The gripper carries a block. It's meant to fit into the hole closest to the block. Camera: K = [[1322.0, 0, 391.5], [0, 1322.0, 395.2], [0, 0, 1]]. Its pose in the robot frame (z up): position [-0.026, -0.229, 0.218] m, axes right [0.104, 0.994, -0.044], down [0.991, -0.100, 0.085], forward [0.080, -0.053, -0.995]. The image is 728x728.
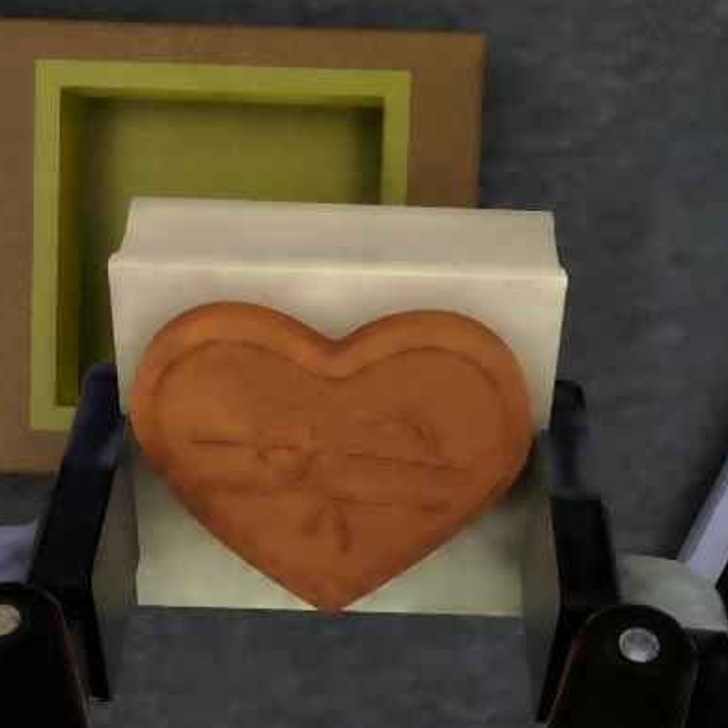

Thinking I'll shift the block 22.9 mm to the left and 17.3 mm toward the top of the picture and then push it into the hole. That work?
Not yet. Tilt the block's tail end 2° to the left and 28° toward the top of the picture, pivoting on its leading end. Then make that move, and push it straight in.

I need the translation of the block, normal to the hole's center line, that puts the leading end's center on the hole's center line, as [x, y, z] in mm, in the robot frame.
[-19.5, -21.0, 0.0]

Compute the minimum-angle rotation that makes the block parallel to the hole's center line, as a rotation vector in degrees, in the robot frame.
[-1, -29, 0]

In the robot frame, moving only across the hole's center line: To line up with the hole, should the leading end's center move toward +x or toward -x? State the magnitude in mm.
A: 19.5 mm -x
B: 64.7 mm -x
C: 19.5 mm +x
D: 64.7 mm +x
A

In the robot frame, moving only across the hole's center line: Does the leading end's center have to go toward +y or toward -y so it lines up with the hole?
-y

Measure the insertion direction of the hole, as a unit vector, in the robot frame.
[0.00, 0.00, -1.00]

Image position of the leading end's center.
(339, 378)

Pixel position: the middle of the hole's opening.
(217, 253)

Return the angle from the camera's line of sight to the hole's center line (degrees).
10°

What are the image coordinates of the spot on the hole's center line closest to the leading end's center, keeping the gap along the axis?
(166, 247)

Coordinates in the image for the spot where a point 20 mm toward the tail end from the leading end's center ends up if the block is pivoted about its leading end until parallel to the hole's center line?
(325, 390)

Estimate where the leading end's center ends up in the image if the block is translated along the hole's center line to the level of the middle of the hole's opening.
(359, 361)
